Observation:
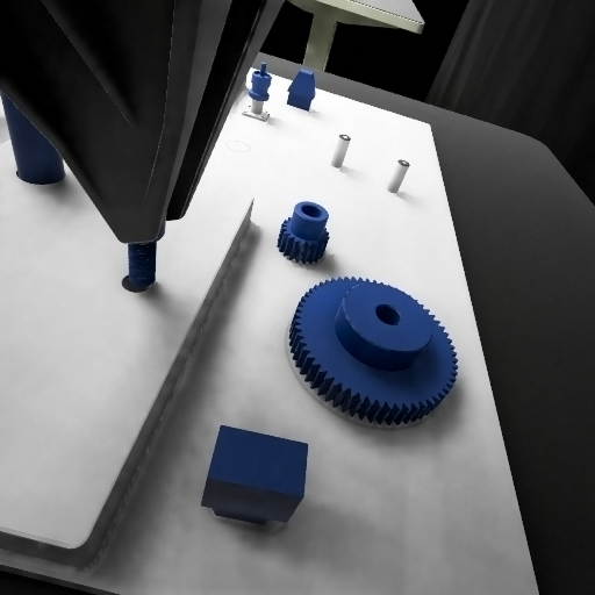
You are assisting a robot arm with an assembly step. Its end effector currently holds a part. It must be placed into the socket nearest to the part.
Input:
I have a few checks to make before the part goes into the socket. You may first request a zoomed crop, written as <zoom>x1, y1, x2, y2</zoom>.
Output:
<zoom>100, 200, 220, 320</zoom>
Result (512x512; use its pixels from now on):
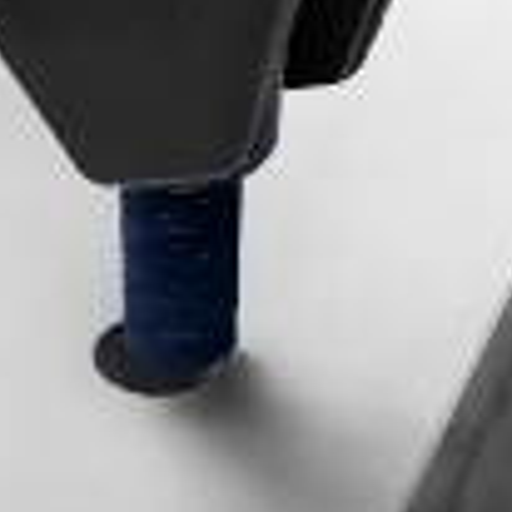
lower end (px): (180, 337)
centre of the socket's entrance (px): (157, 353)
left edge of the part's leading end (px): (122, 337)
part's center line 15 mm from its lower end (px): (181, 186)
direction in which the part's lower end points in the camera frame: [-0.26, 0.68, 0.69]
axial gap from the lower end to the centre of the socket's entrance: 1.9 mm
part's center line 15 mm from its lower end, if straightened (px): (178, 182)
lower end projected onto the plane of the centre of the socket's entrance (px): (181, 355)
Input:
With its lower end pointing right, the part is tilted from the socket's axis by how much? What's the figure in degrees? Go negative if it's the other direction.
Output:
-0.7
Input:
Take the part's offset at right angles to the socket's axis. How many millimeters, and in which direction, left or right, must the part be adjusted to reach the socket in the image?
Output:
1.7 mm, left
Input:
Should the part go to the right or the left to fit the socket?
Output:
It should go to the left.
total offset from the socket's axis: 1.7 mm
